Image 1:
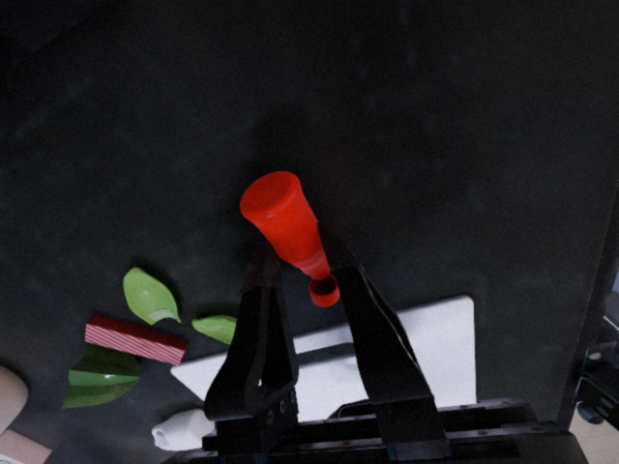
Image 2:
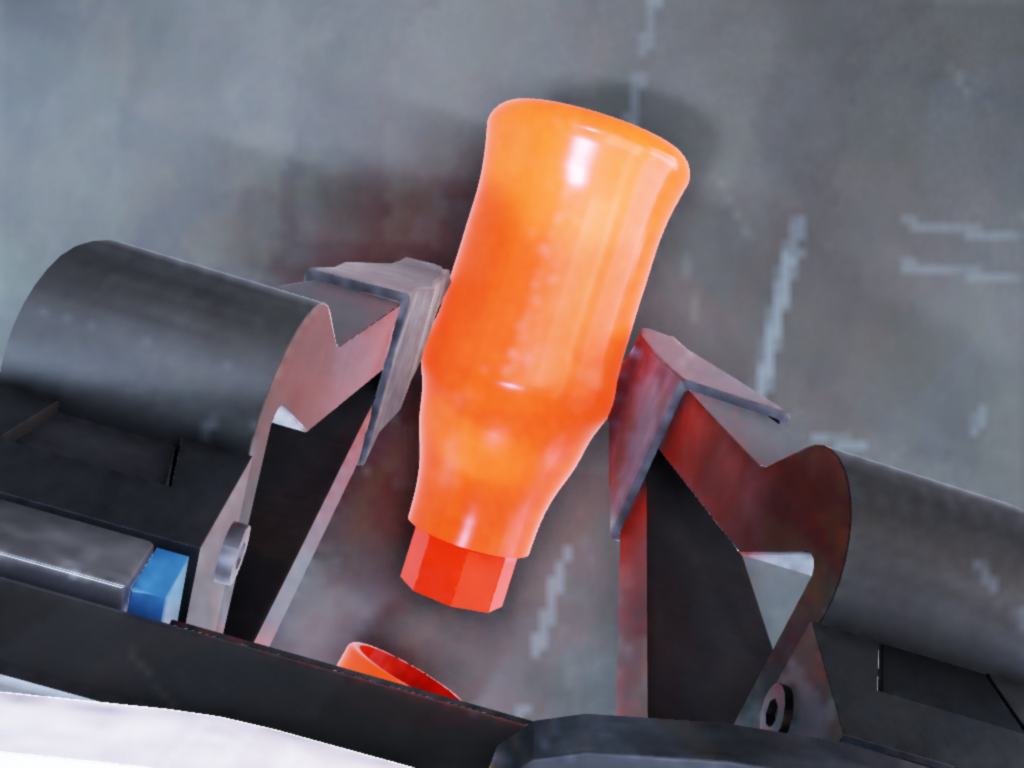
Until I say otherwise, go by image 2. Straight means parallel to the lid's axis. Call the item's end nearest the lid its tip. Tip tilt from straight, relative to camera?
12° away from the camera.
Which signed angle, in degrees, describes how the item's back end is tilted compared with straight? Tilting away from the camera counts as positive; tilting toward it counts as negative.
-12°
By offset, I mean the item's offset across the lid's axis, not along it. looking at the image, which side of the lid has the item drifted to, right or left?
left
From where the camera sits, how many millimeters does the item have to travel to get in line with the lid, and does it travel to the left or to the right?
0.8 mm, to the right
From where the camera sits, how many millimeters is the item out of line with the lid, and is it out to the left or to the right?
0.8 mm, to the left
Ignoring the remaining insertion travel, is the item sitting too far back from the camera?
Yes.
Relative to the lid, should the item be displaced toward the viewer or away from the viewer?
Toward the viewer
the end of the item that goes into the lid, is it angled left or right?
right
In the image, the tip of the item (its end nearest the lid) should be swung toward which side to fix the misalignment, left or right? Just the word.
left
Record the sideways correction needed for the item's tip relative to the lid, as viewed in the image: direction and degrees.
Left, 12°
